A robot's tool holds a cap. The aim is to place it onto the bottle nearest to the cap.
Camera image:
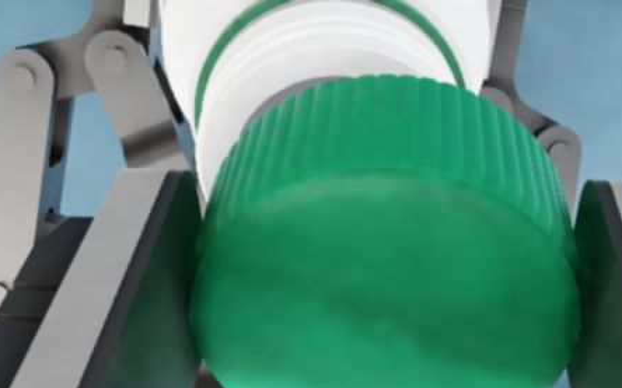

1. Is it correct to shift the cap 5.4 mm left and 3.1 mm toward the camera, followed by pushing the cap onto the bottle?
Not yet. Swing the cap's tail end 6° right and 3° toward the camera, pivoting on its leading end. Then make that move, and guide it straight on.
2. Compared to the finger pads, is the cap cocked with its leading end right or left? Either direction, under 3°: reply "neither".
neither
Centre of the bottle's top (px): (336, 174)
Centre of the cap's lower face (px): (387, 235)
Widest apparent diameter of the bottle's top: 274 px
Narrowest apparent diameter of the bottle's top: 240 px
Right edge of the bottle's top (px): (472, 159)
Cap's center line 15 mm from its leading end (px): (384, 322)
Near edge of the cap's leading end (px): (372, 72)
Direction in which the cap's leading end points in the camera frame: [0.03, -0.65, 0.76]
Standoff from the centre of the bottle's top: 10.1 mm
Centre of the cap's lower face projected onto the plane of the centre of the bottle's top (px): (380, 191)
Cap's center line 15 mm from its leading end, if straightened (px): (398, 316)
